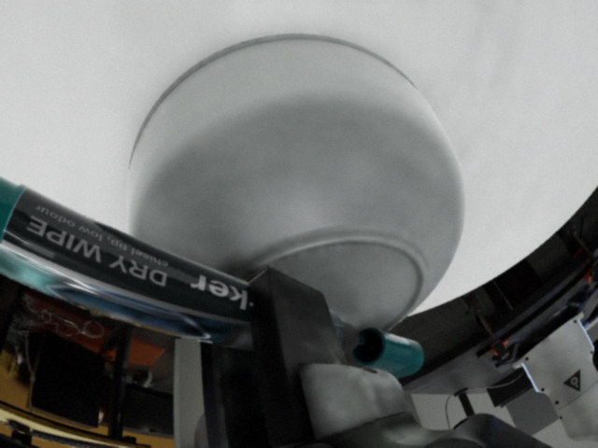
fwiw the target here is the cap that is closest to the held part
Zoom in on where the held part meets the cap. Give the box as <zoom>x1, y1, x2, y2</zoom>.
<zoom>310, 300, 410, 400</zoom>
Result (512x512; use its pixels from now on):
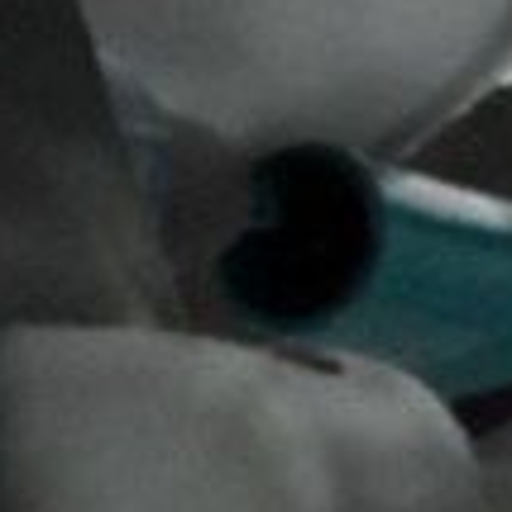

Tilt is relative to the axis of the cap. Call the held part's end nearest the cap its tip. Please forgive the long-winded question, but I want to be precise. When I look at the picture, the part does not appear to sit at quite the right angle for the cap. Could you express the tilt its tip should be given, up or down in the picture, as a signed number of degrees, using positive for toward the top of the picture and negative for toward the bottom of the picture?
-5°

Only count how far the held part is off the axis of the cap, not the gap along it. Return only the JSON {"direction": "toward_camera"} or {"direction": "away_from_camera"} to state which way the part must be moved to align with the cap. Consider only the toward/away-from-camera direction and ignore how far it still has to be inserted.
{"direction": "away_from_camera"}

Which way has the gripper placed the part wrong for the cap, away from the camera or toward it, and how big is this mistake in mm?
Toward the camera, 2.8 mm.

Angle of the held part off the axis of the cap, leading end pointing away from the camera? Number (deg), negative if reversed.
5
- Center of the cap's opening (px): [295, 237]
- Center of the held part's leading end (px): [259, 207]
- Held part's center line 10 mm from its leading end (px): [189, 194]
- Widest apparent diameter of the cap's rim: 167 px
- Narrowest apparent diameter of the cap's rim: 139 px
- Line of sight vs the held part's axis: 29°
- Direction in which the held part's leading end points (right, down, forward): [0.64, 0.40, 0.66]

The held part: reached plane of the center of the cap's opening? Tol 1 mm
No
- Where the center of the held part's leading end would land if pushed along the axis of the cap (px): [328, 231]
